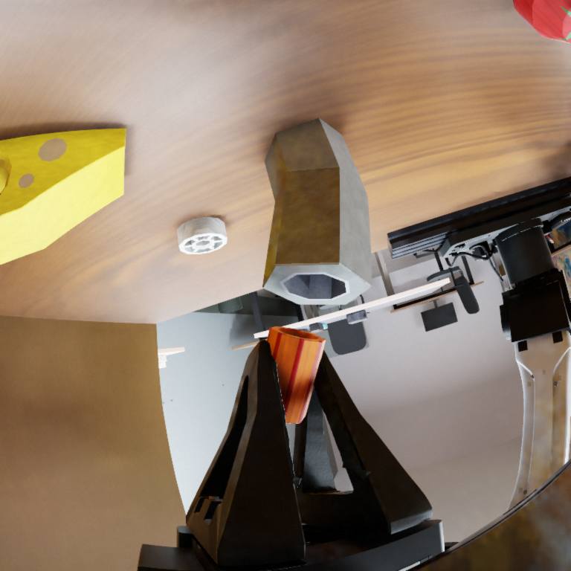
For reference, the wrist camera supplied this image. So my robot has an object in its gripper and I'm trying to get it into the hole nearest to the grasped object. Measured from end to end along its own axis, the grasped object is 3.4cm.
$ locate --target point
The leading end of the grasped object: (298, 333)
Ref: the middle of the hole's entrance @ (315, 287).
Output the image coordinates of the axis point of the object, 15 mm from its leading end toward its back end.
(289, 369)
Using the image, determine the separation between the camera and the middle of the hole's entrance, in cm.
11.1 cm
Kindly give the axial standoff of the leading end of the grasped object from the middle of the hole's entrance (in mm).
15
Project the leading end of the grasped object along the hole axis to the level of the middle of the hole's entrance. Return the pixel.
(301, 296)
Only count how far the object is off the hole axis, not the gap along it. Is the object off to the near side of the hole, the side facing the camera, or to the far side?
far
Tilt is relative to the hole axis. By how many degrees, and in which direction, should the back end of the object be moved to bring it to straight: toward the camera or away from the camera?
23°, toward the camera
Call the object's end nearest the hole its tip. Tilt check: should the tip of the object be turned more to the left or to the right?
left
